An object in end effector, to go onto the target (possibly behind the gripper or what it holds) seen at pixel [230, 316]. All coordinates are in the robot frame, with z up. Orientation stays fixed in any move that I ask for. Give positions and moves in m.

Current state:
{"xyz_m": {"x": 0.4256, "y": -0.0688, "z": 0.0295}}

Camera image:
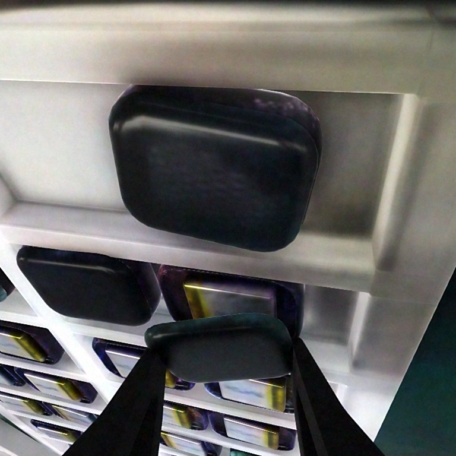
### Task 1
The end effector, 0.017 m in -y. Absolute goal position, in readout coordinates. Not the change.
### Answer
{"x": 0.4256, "y": -0.0858, "z": 0.0295}
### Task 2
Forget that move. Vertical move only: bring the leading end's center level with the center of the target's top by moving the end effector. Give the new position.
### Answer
{"x": 0.4256, "y": -0.0688, "z": 0.0221}
